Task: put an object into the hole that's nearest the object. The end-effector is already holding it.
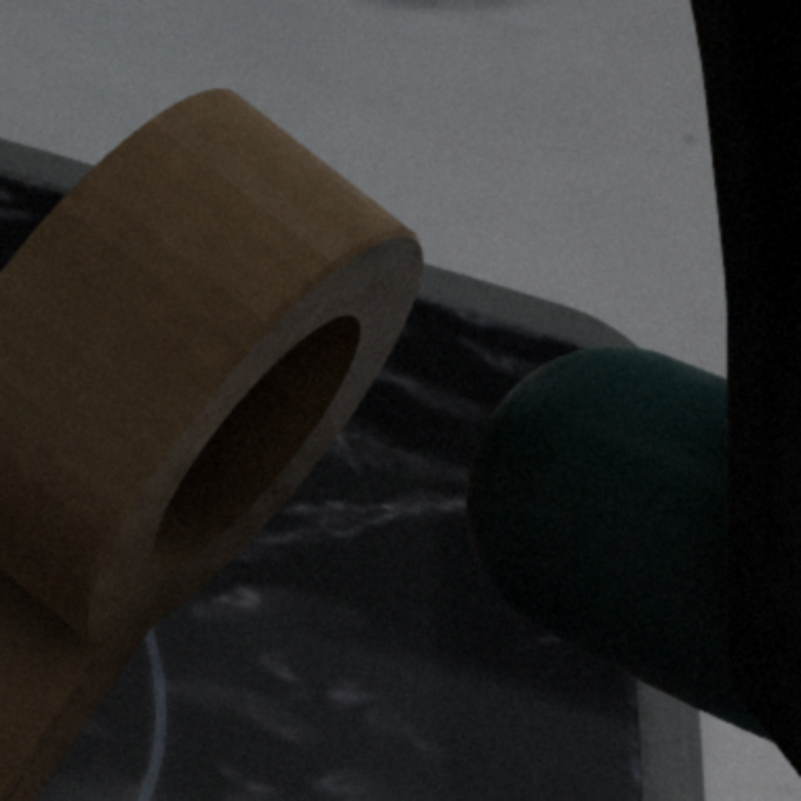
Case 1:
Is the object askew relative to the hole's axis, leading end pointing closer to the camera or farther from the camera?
farther

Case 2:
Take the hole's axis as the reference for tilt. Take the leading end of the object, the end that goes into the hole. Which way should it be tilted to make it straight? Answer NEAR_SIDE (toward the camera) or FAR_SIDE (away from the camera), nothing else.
NEAR_SIDE

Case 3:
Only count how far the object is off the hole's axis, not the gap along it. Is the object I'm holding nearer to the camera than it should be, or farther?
It's farther than it should be.

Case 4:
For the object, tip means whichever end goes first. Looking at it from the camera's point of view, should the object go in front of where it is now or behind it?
front

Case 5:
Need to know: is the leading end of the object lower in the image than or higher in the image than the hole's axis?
higher

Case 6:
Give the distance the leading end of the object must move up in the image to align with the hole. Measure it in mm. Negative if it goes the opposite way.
-12.2

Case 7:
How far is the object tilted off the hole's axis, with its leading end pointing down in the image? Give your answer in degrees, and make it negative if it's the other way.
14

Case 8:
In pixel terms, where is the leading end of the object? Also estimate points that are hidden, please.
(493, 445)

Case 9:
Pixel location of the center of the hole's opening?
(257, 441)

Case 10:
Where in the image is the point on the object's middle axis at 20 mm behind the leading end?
(698, 532)

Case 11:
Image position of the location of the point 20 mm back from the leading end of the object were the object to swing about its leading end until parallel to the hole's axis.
(677, 590)

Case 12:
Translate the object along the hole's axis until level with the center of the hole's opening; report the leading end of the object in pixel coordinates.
(357, 337)
